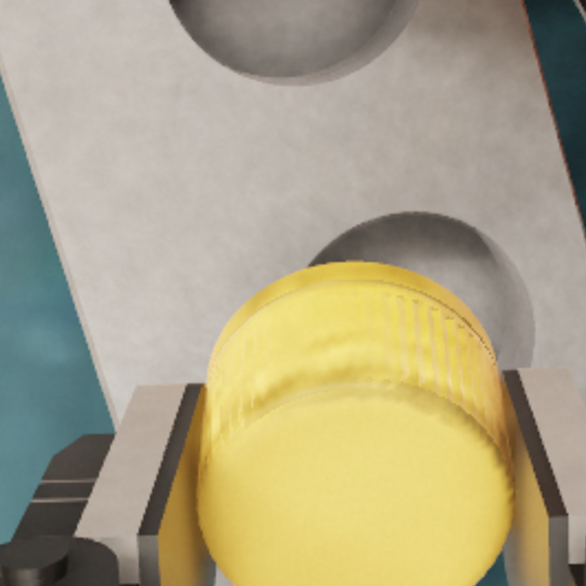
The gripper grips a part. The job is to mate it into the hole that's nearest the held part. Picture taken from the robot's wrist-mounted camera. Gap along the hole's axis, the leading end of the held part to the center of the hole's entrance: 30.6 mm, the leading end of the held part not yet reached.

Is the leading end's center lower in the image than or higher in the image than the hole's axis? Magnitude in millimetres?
3.7 mm higher
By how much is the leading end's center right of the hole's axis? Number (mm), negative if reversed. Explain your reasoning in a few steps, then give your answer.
Leading end at [352, 388], hole at [409, 341]
Gap along the axis ≈ 30.6 mm
Pushed straight in, it lands at [304, 318]
Its miss has a component of 105.4 px left
Scale that way ≈ 7.83 px/mm
Offset = 105.4 / 7.83 = 13.5 mm
Answer: -13.5
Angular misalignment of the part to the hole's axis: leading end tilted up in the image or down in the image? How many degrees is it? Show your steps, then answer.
Leading end at [352, 388]
20 mm back along its center line: [357, 513]
If it were straight, that would be at [395, 450]
The difference has a component of 65.8 px down in the image
At about 10.51 px/mm, that's 65.8 / 10.51 = 6.3 mm
Its rear end leans asin(6.3 / 20) = 18° that way, so its leading end points up in the image
Answer: 18° up
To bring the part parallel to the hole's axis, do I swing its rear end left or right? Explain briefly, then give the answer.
Leading end at [352, 388]
20 mm back along its center line: [357, 513]
If it were straight, that would be at [395, 450]
The difference has a component of 35.9 px left
At about 10.6 px/mm, that's 35.9 / 10.6 = 3.4 mm
Its rear end leans asin(3.4 / 20) = 10° that way, so its leading end points right
Answer: Right
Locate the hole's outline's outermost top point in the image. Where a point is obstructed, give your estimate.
[409, 211]
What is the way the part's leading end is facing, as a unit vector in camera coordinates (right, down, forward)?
[-0.04, -0.40, 0.92]
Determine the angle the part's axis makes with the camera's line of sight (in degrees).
35
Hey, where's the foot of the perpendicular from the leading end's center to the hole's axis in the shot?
[476, 414]
